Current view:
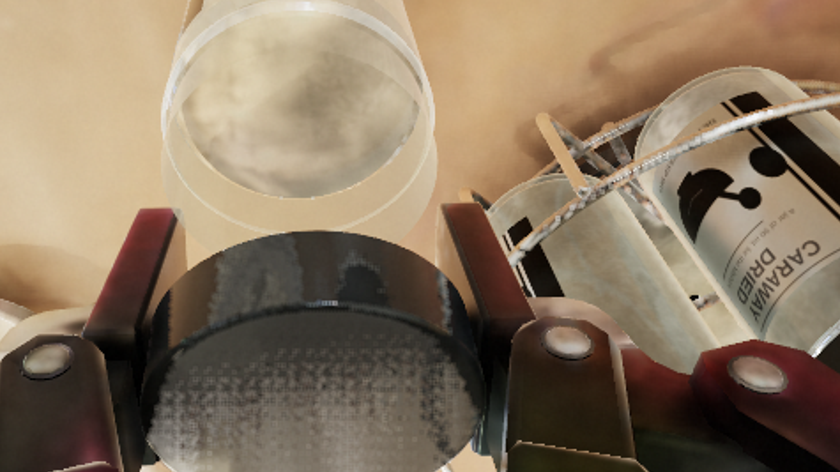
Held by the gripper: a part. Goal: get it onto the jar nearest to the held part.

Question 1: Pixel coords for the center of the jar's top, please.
(299, 176)

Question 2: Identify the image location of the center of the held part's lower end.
(310, 345)

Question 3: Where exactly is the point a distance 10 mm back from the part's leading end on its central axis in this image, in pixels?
(313, 406)

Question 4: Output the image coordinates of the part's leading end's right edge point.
(467, 336)

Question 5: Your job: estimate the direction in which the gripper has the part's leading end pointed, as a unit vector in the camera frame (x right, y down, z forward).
[-0.05, -0.64, 0.77]

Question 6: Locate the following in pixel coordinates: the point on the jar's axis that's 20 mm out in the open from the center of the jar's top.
(304, 271)

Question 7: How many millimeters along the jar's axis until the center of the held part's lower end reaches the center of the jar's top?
15.1 mm

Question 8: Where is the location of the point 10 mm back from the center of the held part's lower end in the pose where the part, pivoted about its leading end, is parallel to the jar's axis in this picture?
(312, 403)

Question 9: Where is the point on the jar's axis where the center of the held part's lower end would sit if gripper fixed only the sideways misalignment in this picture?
(302, 245)

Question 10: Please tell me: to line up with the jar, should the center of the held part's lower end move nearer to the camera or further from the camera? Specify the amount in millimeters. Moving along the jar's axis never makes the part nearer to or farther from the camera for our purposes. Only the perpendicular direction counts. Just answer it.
Nearer, 18.4 mm

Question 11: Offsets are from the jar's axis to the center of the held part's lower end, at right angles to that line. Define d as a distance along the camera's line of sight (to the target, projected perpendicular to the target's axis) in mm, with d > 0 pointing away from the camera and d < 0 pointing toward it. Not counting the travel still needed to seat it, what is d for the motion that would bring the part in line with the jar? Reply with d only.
-18.4

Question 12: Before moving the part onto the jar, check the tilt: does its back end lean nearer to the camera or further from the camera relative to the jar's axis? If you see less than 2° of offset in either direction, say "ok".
Further

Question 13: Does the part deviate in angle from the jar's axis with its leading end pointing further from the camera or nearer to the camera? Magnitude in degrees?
Nearer, 4°

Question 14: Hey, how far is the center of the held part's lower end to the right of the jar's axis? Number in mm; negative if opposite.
+0.3

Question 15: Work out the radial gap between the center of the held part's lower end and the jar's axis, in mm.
18.4 mm
